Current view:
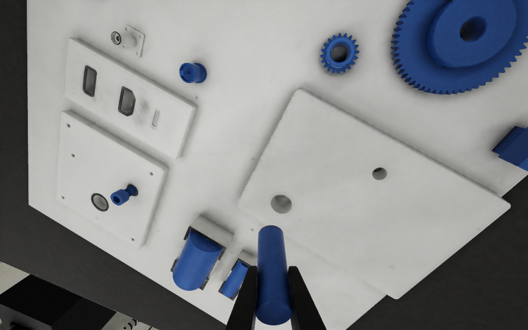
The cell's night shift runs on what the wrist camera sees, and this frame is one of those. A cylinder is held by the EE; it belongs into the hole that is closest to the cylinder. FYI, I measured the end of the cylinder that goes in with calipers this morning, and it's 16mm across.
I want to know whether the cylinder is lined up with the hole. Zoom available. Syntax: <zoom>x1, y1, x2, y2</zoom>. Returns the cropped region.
<zoom>150, 160, 320, 330</zoom>
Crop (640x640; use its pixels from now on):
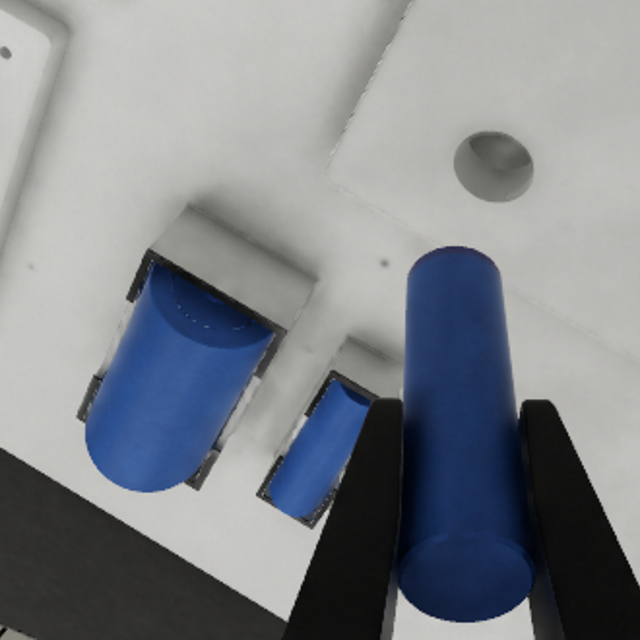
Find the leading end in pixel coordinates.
(454, 282)
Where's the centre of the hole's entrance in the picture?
(493, 167)
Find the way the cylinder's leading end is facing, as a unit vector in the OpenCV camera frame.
[0.00, -0.40, 0.92]
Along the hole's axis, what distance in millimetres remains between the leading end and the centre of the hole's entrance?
38.2 mm
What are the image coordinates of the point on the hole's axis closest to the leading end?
(452, 282)
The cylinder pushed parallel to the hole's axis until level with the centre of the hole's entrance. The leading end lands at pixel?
(494, 167)
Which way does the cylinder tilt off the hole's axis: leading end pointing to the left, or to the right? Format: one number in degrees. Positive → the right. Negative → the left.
-15
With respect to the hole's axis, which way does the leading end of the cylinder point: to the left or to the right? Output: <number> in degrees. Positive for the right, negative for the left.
-15
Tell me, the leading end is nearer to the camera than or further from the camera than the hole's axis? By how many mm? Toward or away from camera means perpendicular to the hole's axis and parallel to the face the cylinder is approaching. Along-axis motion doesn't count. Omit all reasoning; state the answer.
nearer, 0.1 mm
